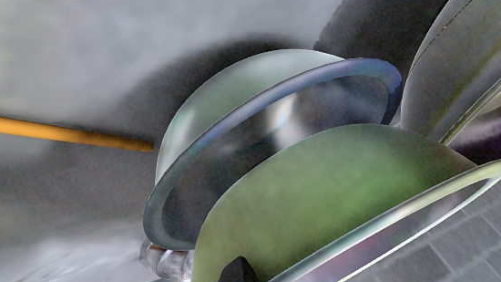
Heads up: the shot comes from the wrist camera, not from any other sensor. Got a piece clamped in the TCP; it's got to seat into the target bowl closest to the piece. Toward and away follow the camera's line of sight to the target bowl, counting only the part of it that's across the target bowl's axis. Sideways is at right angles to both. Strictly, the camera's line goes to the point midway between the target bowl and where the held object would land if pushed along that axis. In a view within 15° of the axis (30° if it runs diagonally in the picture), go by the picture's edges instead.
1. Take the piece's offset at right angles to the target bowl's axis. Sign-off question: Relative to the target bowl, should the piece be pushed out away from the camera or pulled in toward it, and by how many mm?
Out away from the camera, 12.3 mm

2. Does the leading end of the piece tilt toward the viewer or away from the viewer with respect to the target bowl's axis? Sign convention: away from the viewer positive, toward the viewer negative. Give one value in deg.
-1

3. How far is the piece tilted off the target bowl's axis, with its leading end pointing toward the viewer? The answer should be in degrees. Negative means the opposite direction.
1

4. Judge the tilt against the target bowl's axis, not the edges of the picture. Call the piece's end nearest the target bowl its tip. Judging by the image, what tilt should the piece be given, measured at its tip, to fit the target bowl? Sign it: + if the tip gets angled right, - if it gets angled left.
-2°

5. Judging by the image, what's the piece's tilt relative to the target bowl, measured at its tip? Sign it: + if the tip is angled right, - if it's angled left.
2°
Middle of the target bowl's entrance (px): (281, 172)
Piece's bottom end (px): (289, 183)
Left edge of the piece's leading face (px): (211, 231)
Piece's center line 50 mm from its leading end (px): (344, 270)
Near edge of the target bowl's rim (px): (245, 120)
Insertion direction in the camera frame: [-0.44, -0.71, 0.54]
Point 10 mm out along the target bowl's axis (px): (290, 186)
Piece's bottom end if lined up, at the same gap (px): (292, 189)
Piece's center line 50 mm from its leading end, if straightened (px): (346, 268)
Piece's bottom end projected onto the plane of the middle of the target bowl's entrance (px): (278, 166)
